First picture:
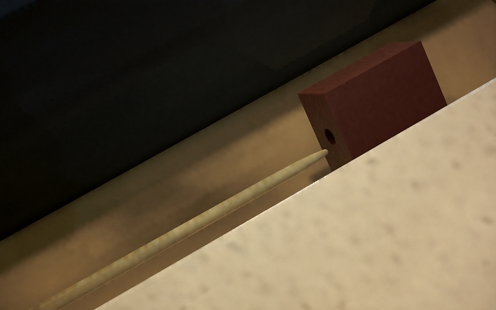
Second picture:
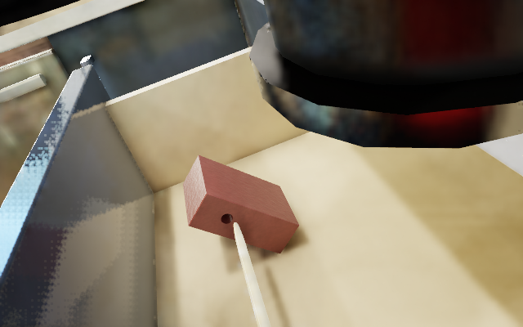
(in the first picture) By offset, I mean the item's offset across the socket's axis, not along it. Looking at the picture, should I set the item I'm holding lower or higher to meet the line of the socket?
higher
